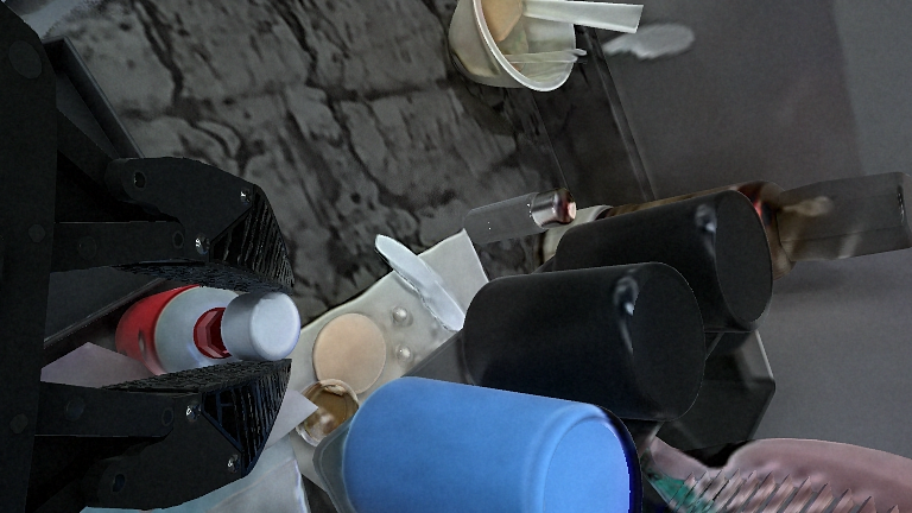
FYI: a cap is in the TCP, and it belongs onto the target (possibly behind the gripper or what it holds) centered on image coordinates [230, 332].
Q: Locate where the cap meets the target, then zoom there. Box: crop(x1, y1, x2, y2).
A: crop(150, 250, 290, 390)
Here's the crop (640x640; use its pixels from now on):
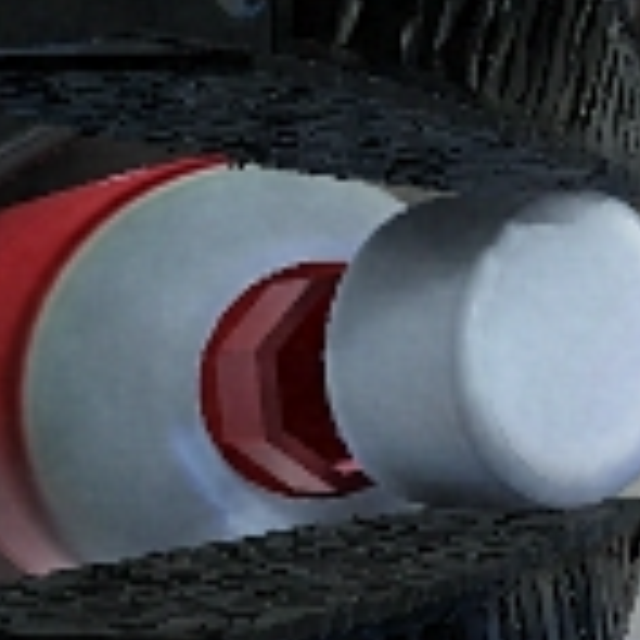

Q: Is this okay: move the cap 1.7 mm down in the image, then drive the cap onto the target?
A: Not yet. Swing the cap's tail end 24 degrees towards the camera, pivoting on its leading end. Then make that move, and guide it straight on.

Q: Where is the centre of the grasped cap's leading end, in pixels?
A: (441, 350)

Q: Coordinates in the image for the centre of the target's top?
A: (370, 377)

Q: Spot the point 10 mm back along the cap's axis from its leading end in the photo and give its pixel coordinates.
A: (541, 348)

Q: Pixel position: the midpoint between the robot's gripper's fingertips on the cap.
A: (597, 349)

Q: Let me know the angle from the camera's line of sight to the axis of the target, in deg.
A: 18 degrees

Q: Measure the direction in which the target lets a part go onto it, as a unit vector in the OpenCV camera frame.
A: [-0.64, 0.12, 0.76]

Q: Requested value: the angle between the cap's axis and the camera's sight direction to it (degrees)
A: 43 degrees

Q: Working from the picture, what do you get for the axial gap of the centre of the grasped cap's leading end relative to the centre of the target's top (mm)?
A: 15.8 mm

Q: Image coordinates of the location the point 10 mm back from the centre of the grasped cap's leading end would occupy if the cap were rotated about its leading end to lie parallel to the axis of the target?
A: (490, 347)

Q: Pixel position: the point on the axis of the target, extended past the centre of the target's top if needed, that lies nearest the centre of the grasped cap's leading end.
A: (441, 374)

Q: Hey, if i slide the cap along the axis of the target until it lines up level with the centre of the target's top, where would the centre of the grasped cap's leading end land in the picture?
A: (370, 355)

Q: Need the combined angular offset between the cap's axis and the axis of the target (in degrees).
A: 24 degrees

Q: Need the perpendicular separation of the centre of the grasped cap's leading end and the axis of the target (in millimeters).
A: 1.7 mm
